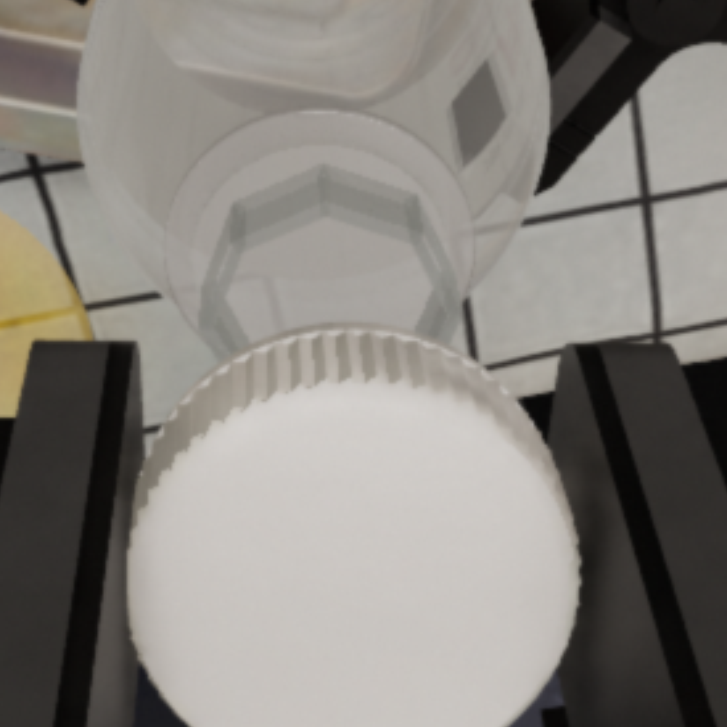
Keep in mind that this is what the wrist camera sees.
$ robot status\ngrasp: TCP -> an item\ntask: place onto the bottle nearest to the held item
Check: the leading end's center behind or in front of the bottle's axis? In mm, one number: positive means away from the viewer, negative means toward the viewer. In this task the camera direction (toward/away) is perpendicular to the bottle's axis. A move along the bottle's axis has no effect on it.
-6.5
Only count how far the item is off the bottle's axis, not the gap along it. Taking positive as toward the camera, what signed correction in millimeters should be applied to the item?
-6.5 mm
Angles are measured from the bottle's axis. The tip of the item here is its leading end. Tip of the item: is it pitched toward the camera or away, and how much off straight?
Away, 10.6°
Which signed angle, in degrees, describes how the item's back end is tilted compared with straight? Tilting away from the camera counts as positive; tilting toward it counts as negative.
-10.6°
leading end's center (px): (346, 515)
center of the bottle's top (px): (331, 320)
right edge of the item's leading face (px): (553, 502)
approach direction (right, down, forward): [-0.03, -0.51, 0.86]
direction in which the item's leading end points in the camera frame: [-0.05, -0.35, 0.94]
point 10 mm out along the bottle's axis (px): (334, 376)
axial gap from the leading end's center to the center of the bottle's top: 39.1 mm
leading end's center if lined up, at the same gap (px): (345, 588)
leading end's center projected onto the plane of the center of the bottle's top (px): (332, 257)
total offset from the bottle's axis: 6.5 mm
